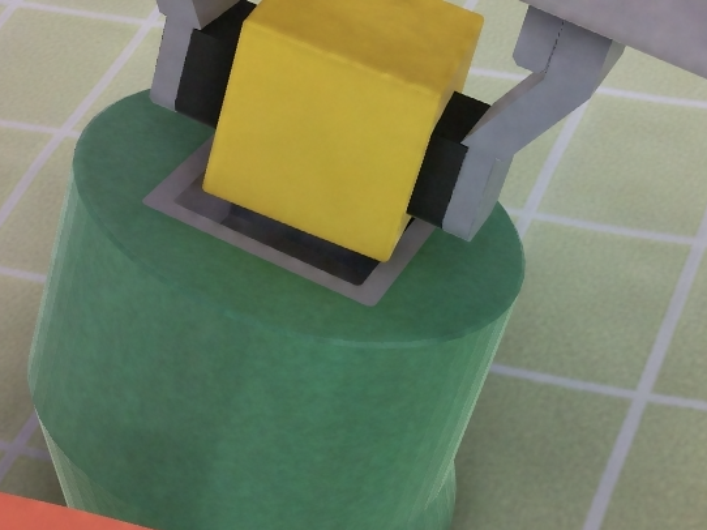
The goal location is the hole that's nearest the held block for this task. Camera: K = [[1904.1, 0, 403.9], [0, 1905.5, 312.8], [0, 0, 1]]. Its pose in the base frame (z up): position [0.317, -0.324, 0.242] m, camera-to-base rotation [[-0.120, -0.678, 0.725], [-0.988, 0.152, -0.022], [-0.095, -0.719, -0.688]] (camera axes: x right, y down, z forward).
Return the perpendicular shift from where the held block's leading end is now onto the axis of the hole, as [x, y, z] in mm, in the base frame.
[-5.4, 3.0, 1.9]
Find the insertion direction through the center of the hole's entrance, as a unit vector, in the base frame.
[-0.11, 0.39, -0.92]
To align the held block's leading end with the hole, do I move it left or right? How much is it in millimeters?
left, 1.9 mm
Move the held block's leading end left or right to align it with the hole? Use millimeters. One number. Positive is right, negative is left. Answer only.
-1.9
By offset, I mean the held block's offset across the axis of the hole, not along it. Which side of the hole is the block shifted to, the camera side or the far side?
The far side, 6.1 mm.
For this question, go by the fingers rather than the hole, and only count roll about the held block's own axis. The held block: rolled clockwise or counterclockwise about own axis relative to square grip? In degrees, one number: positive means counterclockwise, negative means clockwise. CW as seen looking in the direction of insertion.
5.9
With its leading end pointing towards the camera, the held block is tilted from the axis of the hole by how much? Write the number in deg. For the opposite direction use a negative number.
-0.4
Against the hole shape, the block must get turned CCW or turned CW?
CW
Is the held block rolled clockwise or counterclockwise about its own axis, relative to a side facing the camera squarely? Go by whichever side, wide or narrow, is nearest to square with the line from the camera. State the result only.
clockwise
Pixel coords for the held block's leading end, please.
[322, 183]
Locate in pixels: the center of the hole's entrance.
[305, 200]
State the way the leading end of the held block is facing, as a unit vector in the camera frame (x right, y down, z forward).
[-0.28, 0.79, 0.55]
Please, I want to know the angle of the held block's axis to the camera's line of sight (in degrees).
59.5°
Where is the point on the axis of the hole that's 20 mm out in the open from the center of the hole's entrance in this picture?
[335, 101]
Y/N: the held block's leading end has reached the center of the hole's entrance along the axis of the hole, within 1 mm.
yes
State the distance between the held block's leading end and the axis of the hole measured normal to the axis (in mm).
6.4 mm
